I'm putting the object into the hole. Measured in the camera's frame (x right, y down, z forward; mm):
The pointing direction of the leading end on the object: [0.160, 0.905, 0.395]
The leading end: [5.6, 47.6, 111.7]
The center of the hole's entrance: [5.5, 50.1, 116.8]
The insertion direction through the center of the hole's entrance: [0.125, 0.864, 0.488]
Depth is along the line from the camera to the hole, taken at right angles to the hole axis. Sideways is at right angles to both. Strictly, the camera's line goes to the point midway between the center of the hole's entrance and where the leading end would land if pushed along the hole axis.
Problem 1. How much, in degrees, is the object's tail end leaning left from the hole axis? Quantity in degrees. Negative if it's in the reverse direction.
2
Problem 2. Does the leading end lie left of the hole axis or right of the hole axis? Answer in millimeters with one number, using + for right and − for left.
0
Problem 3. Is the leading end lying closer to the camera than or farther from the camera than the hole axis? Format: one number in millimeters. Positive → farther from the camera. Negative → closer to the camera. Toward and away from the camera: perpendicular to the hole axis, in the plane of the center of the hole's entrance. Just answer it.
-3
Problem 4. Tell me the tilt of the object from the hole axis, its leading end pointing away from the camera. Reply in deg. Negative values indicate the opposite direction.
-6
